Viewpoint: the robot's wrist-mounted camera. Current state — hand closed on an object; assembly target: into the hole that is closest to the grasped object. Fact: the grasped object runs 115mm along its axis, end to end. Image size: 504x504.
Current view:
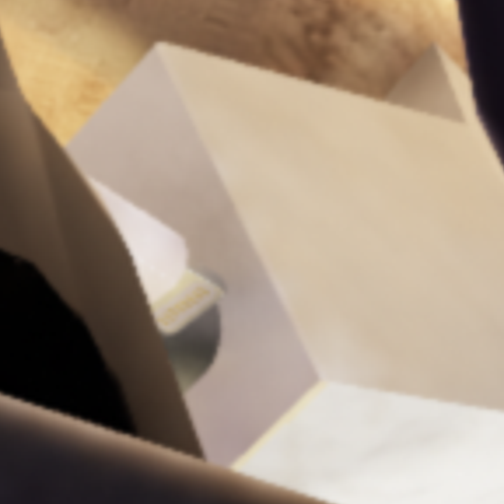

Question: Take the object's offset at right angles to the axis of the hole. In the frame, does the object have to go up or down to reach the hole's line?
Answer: It has to go down in the frame.
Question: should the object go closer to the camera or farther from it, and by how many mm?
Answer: farther from the camera, 4.2 mm
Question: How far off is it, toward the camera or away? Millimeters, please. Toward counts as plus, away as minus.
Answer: +4.2 mm
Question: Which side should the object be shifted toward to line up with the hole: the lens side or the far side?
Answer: the far side
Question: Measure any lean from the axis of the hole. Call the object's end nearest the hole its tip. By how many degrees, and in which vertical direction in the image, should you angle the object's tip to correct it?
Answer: 14.9° up
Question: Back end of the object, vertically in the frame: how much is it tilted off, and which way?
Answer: 14.9°, up
